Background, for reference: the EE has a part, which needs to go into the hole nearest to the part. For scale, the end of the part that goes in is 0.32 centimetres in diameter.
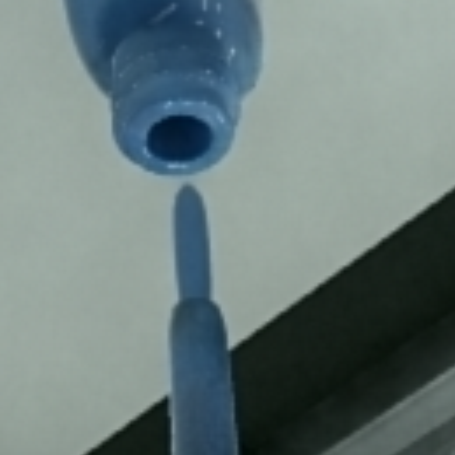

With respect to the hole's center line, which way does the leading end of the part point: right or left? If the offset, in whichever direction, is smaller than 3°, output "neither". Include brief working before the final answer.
Leading end at (187, 188)
20 mm back along its center line: (200, 381)
If it were straight, that would be at (210, 379)
The difference has a component of 10.2 px left
At about 12.77 px/mm, that's 10.2 / 12.77 = 0.8 mm
Its back end leans asin(0.8 / 20) = 2° that way, so its leading end points right
So: neither
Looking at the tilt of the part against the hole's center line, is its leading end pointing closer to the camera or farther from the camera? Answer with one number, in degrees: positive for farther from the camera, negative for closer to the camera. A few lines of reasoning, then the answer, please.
If it were straight, the part would be seen about 47° from end-on
It's seen about 48° from end-on
Its back end leans 48 - 47 = 1° farther from the camera, so its leading end points closer to the camera
So: -1
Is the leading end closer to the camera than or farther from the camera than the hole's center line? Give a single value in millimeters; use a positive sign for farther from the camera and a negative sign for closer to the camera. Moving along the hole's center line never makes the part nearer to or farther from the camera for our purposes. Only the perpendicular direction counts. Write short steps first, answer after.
Leading end at (187, 188), hole at (179, 139)
Gap along the axis ≈ 10.2 mm
Pushed straight in, it lands at (178, 108)
Its miss has a component of 31.5 px closer to the camera
Scale that way ≈ 7.52 px/mm
Offset = 31.5 / 7.52 = 4.2 mm
So: -4.2
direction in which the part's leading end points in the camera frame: [0.01, -0.60, 0.80]
